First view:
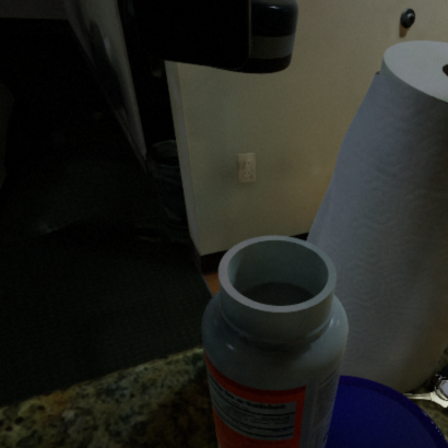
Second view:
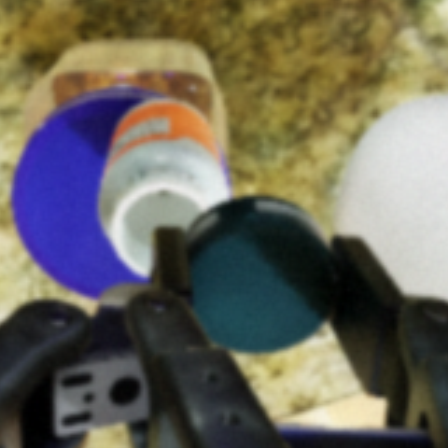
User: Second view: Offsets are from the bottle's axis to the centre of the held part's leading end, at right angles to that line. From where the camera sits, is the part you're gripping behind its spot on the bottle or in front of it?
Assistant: In front
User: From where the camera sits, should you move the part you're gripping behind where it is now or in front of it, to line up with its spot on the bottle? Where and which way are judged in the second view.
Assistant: Behind
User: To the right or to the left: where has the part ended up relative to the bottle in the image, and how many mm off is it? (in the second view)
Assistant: To the right, 24.5 mm
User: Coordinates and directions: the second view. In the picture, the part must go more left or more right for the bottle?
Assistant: More left
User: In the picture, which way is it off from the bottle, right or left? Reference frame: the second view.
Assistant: right
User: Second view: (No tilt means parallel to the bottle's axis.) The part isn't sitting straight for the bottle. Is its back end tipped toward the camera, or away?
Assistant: Away
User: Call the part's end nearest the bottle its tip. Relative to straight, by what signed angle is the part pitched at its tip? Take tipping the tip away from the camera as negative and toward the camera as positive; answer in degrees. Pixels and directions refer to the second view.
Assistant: +7.7°
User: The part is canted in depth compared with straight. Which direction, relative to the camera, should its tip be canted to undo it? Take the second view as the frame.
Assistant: Away from the camera
